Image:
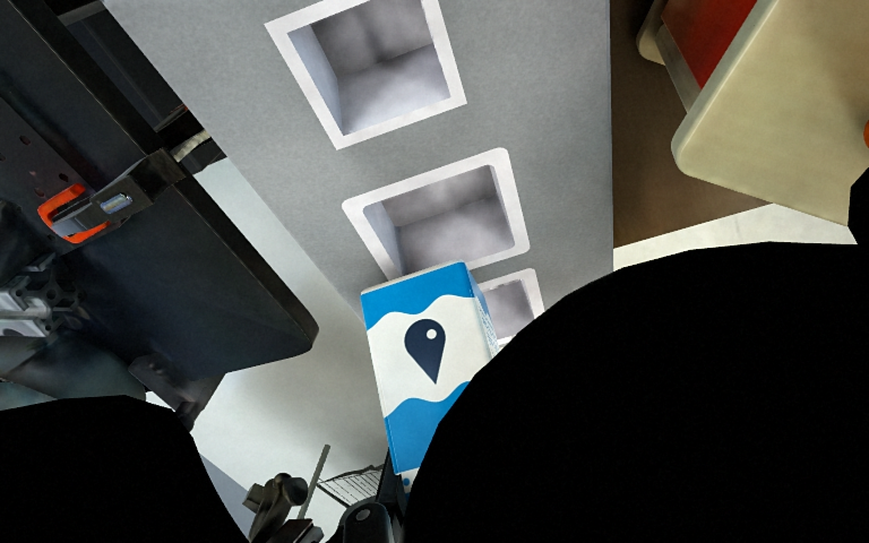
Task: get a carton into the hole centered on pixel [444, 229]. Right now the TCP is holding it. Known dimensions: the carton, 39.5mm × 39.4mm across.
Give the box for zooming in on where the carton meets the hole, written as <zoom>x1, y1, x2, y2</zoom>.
<zoom>280, 130, 640, 490</zoom>
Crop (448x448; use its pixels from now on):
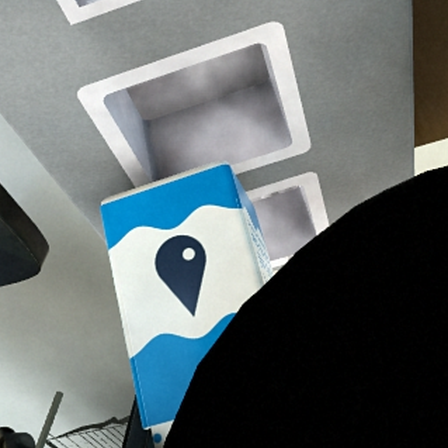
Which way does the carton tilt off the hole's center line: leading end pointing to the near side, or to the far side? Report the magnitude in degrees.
near side, 11 degrees
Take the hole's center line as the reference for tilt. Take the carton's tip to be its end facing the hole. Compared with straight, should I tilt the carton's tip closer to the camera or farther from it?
Farther from the camera.
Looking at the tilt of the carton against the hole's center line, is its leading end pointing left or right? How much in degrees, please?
left, 2 degrees
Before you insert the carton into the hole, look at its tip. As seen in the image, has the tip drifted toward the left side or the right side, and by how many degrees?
The left side, 2 degrees
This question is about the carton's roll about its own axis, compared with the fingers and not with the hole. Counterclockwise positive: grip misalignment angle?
+2°
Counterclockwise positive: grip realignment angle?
-2°
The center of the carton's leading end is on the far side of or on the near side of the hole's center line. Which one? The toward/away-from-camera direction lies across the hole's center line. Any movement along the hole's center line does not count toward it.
far side
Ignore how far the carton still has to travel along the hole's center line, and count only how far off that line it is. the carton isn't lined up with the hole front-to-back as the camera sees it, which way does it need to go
forward, toward the camera
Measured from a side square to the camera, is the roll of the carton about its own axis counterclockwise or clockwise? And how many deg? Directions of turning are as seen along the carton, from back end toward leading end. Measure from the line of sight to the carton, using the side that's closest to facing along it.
counterclockwise, 11 degrees
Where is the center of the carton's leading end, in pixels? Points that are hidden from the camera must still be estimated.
(179, 200)
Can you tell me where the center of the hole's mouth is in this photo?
(204, 123)
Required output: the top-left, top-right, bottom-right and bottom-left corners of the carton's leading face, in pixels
(97, 198), (224, 154), (251, 201), (143, 237)
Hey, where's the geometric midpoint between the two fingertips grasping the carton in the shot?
(229, 391)
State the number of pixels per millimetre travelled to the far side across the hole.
2.4
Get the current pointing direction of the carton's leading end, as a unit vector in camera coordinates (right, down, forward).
[-0.23, -0.87, 0.44]
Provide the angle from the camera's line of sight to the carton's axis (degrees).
66 degrees
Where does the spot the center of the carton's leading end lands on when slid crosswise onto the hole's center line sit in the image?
(208, 139)
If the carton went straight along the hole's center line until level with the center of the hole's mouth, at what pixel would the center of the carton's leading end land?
(176, 184)
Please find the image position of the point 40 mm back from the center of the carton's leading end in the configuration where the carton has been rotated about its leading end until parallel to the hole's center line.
(203, 318)
